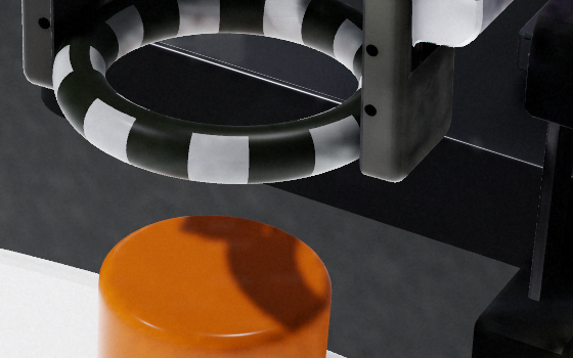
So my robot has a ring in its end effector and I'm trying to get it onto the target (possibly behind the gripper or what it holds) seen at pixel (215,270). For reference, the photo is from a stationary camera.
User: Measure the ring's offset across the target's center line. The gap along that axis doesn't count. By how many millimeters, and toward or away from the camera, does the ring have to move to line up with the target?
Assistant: 2 mm toward the camera.
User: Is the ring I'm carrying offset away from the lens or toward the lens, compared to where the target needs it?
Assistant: It's offset away from the lens.
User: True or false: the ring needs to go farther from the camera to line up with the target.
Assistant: False
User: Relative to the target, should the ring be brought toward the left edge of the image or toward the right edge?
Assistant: It should be brought toward the left edge.
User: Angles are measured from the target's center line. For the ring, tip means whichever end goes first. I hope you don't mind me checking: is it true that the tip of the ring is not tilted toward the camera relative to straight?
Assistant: No
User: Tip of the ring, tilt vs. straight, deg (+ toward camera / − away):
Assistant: 2°
